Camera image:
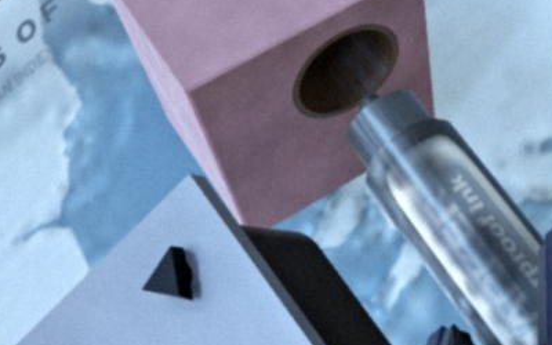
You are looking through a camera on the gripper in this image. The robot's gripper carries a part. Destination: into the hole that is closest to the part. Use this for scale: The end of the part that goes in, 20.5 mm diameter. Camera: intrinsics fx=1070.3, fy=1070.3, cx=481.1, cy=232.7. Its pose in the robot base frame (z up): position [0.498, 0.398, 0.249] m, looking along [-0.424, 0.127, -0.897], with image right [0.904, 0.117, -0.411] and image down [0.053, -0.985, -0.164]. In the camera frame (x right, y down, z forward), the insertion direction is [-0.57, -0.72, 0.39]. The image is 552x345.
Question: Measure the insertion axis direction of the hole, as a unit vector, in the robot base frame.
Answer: [-0.72, 0.69, 0.00]
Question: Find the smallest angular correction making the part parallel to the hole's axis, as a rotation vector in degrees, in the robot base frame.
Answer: [-3, -3, 2]
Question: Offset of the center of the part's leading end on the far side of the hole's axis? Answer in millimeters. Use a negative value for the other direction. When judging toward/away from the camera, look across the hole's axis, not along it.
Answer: 0
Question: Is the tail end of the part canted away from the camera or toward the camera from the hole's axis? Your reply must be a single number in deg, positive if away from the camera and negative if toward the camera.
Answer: 5
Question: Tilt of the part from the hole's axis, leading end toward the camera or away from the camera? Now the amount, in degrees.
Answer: toward, 5°
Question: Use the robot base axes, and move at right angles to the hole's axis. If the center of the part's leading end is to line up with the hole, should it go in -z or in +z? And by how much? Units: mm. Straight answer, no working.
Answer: 0 mm
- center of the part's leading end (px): (364, 96)
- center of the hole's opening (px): (346, 72)
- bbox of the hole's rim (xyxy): [299, 30, 392, 113]
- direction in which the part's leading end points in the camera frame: [-0.58, -0.75, 0.31]
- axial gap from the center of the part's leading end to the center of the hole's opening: 7 mm
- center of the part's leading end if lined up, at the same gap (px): (365, 96)
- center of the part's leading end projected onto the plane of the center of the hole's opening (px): (346, 73)
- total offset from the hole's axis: 0 mm
